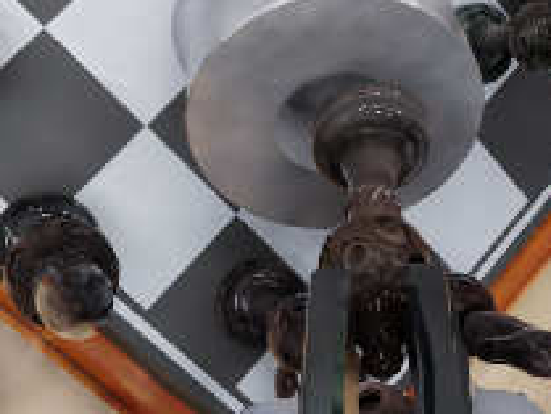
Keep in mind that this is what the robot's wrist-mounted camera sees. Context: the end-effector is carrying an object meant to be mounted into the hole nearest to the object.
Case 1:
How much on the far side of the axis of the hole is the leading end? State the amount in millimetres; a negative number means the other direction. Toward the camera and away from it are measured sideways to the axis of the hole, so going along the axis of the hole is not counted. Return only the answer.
-1.2
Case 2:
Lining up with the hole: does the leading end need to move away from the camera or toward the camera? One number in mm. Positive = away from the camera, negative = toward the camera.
+1.2
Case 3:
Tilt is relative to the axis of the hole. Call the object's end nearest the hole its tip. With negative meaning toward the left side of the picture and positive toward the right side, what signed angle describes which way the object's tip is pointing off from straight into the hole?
+6.0°
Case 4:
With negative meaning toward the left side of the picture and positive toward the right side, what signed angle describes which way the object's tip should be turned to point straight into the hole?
-6.0°
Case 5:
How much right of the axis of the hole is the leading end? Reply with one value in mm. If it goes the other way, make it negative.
+7.7
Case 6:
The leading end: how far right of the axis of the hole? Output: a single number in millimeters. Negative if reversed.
+7.7
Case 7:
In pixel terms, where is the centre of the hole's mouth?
(337, 124)
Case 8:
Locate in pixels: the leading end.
(370, 128)
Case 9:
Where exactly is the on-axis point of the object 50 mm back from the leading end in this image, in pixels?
(379, 289)
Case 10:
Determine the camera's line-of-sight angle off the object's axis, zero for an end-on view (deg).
38.9 degrees
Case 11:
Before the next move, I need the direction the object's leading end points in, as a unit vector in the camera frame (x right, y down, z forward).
[-0.01, -0.68, 0.73]
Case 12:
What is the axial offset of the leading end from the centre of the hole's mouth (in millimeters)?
5.3 mm
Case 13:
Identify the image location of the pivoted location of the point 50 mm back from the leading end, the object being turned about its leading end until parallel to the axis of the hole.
(406, 285)
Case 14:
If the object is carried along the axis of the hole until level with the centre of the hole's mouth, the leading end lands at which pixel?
(367, 114)
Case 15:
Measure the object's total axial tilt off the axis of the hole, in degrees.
6.0 degrees
